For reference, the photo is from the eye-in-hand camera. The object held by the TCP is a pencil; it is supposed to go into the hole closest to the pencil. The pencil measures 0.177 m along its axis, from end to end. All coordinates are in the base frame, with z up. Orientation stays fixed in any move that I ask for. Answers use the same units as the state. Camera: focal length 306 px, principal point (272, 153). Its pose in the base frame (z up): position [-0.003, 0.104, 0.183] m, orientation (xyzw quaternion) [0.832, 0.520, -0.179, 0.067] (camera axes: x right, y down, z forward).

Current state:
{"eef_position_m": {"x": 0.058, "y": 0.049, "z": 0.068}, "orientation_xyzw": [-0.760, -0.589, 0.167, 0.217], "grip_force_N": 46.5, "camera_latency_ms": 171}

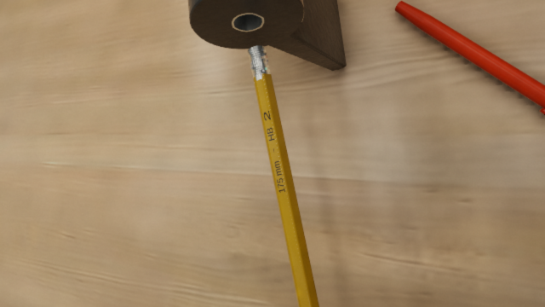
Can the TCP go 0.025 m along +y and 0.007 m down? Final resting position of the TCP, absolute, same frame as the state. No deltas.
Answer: {"x": 0.058, "y": 0.074, "z": 0.061}
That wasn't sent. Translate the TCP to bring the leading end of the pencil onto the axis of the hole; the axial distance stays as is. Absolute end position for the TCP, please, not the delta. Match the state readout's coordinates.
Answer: {"x": 0.058, "y": 0.049, "z": 0.074}
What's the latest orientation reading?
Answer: [-0.760, -0.589, 0.167, 0.217]
